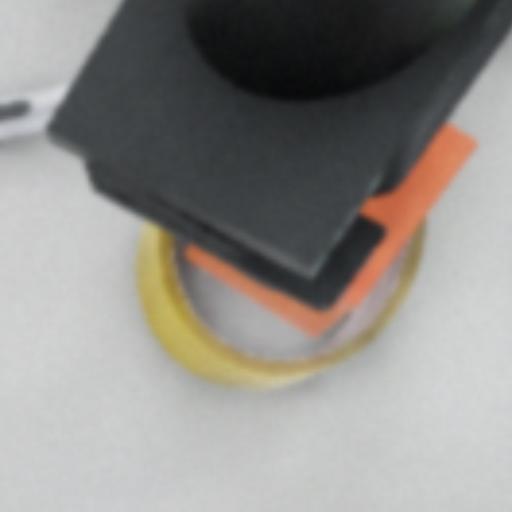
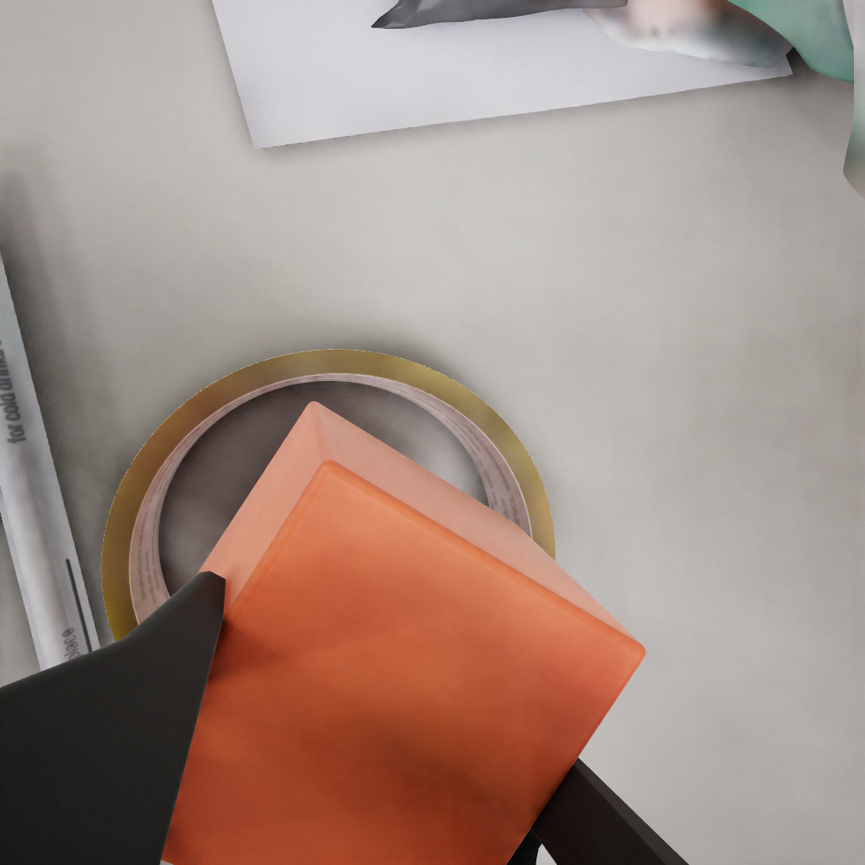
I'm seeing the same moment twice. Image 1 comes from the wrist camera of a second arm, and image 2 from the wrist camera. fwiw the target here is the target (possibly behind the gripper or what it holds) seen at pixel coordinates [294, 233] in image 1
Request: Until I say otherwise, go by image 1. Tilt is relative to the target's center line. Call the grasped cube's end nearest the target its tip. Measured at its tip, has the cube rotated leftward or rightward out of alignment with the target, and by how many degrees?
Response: Rightward, 8°
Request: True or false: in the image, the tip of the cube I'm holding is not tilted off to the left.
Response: True
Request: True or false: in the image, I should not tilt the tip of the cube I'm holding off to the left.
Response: False
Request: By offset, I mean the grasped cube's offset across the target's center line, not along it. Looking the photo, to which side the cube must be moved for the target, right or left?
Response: Right
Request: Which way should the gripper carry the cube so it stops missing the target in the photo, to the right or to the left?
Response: It should carry it to the right.
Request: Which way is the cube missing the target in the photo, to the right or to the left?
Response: It's missing it to the left.
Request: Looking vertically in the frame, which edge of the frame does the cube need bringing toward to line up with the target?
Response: The top edge
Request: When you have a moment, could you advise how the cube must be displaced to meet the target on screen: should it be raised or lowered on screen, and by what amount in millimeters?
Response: Raised, 0.9 mm
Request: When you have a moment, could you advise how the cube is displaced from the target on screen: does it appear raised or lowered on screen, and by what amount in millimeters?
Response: Lowered, 0.9 mm
